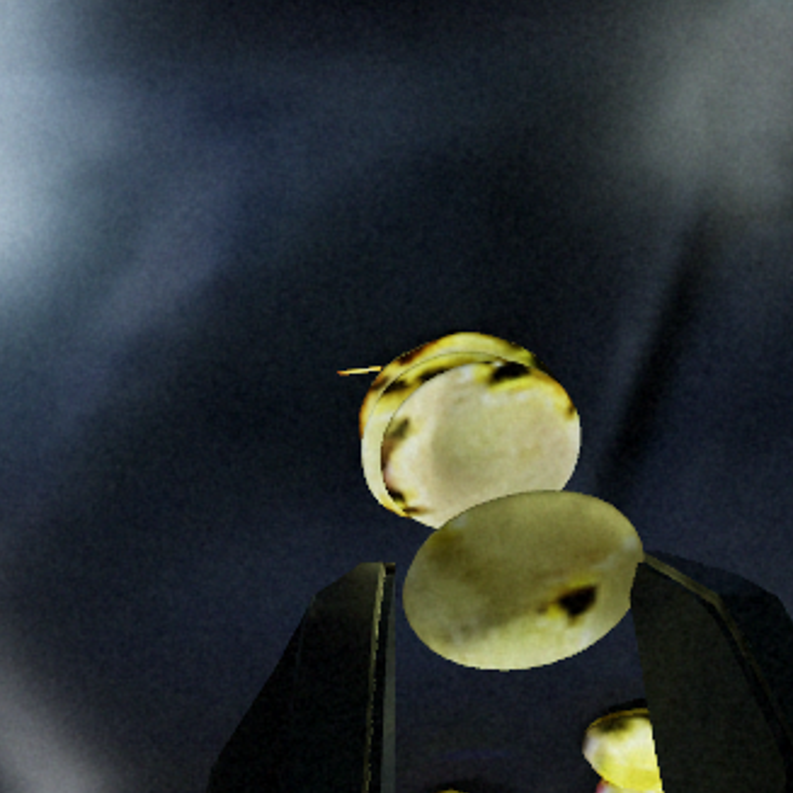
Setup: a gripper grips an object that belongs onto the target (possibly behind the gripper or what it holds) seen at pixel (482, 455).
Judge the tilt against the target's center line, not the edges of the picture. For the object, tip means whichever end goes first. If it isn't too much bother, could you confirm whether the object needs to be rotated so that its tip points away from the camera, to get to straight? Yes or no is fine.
Yes
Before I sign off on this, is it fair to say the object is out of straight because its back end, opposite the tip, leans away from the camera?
Yes
